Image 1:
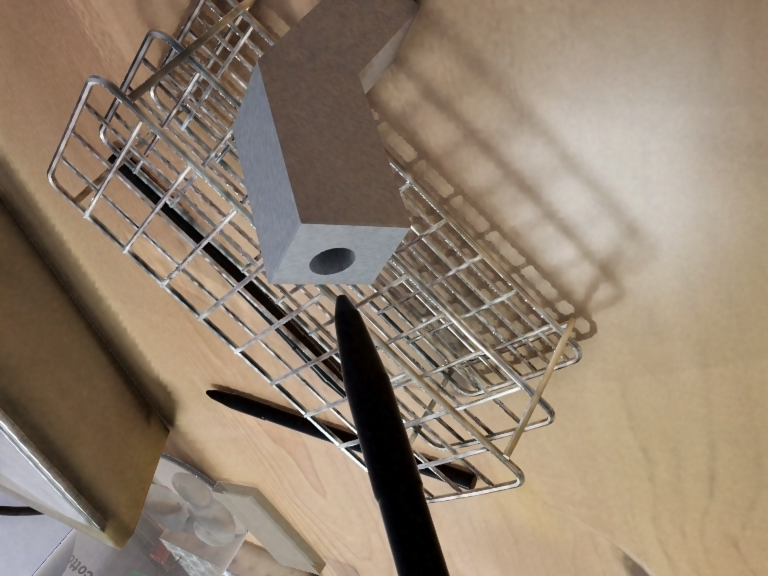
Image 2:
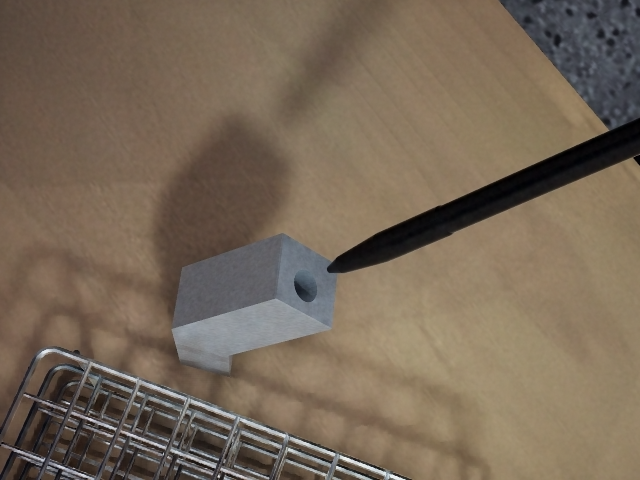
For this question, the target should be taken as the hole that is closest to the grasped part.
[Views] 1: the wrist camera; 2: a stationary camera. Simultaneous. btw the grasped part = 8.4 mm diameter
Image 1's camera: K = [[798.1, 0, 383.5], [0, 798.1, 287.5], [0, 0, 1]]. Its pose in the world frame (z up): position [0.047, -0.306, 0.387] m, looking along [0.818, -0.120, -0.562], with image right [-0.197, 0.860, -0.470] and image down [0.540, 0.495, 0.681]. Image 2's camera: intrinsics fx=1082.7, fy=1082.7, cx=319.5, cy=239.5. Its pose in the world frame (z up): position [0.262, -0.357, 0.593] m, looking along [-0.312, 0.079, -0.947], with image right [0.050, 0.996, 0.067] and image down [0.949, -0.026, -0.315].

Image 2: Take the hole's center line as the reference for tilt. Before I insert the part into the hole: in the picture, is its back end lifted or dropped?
Lifted
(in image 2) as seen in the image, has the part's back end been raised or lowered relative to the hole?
it's been raised.
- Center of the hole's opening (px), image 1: [332, 261]
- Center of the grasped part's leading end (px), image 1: [341, 296]
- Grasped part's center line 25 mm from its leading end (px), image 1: [373, 409]
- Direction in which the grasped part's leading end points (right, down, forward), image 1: [-0.26, -0.79, 0.56]
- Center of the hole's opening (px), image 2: [305, 285]
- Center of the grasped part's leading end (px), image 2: [328, 270]
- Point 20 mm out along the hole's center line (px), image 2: [359, 269]
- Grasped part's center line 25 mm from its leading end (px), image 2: [397, 240]
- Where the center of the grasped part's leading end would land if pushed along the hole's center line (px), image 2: [303, 278]
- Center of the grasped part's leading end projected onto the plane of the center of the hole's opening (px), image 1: [329, 255]
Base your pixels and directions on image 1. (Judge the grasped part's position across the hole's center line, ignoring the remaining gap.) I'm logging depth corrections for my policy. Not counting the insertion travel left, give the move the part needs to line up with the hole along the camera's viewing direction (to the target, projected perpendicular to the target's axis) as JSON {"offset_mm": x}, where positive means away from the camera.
{"offset_mm": 2.3}
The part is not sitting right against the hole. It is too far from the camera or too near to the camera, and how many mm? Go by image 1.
Too near to the camera, by 2.3 mm.
